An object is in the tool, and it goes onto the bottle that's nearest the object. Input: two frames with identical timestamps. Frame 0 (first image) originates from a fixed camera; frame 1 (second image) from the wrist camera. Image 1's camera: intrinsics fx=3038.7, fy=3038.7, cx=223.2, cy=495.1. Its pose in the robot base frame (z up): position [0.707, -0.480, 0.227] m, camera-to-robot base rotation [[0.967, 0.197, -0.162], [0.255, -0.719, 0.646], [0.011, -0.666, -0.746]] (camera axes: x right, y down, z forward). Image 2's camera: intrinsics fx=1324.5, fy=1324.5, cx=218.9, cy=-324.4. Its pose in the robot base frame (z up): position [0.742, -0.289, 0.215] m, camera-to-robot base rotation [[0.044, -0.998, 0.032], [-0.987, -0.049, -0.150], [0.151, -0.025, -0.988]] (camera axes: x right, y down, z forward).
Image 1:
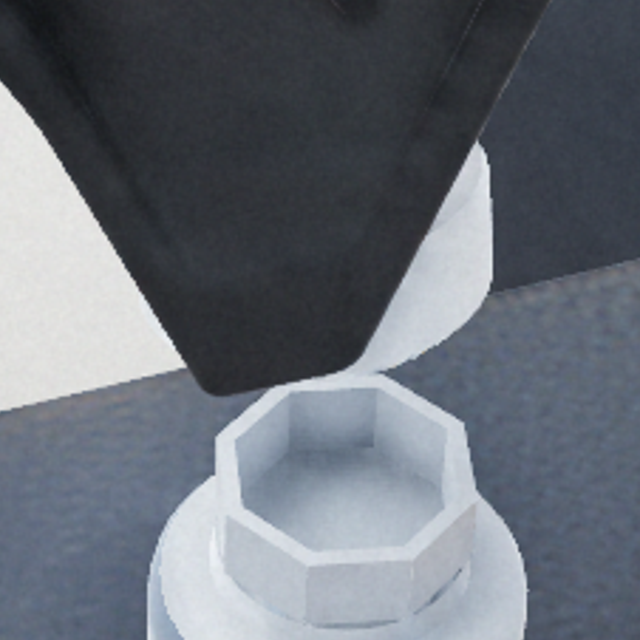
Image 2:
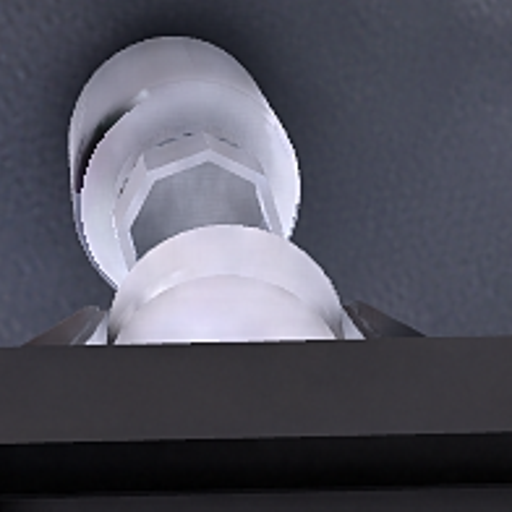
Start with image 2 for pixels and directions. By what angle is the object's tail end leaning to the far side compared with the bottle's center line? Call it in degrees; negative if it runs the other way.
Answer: 5

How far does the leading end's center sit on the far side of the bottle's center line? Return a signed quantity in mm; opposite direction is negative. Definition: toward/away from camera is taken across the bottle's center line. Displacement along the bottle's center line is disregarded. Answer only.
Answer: 3

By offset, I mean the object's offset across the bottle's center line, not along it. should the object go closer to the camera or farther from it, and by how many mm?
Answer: closer to the camera, 3 mm

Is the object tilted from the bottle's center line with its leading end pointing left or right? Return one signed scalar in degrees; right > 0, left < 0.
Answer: 11
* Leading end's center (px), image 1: (316,291)
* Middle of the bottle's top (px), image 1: (345,467)
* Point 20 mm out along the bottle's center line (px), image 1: (356,291)
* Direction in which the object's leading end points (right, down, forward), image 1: [0.10, 0.78, 0.61]
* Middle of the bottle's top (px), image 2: (202,235)
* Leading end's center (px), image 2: (226,329)
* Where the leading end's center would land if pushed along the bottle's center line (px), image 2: (202,260)
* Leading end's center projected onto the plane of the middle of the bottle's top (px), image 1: (308,462)
